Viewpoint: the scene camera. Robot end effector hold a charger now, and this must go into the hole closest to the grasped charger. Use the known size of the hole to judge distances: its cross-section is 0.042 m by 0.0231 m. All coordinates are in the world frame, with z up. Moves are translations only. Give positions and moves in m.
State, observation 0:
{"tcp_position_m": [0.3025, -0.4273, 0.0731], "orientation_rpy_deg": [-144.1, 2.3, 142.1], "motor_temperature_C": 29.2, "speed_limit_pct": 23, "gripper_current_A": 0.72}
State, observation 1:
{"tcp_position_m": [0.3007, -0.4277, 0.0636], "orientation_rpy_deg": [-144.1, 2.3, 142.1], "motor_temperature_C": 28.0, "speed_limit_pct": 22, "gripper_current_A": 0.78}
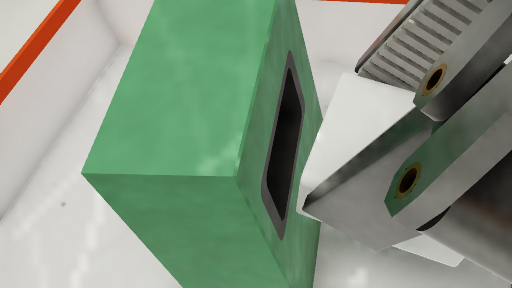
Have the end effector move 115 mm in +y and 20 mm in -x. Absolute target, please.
[0.2807, -0.3127, 0.0636]
